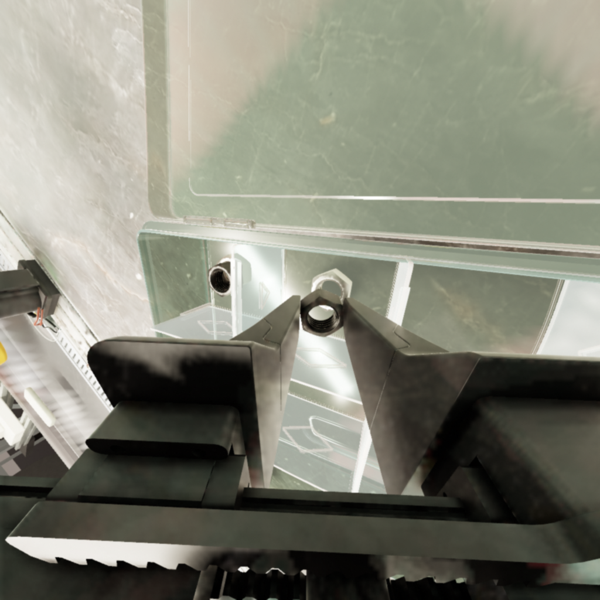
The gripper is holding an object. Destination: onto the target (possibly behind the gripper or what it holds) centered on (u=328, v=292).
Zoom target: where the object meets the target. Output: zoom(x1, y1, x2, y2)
zoom(280, 240, 380, 340)
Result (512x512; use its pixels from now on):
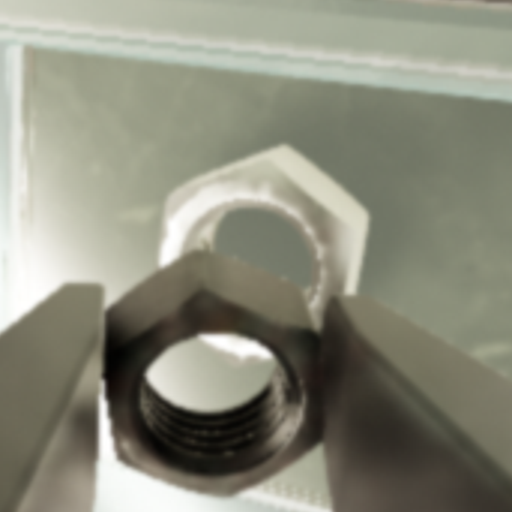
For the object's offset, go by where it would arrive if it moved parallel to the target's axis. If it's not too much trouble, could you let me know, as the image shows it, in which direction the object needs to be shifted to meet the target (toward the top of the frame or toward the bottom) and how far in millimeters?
Toward the top of the frame, 4 mm
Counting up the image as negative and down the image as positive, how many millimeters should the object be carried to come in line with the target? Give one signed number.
-4 mm
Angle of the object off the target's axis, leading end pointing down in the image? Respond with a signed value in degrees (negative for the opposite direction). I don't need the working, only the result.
-9
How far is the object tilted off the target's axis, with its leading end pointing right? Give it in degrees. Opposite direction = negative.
-20
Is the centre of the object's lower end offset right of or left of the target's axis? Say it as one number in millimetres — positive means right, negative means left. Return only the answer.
0
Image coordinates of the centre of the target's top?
(248, 269)
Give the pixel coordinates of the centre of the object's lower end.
(207, 346)
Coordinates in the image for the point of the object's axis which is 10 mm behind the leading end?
(214, 396)
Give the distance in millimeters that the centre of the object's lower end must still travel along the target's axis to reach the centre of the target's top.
18 mm
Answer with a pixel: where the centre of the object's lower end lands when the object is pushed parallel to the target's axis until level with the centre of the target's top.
(249, 298)
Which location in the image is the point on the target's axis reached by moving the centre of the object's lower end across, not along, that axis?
(205, 313)
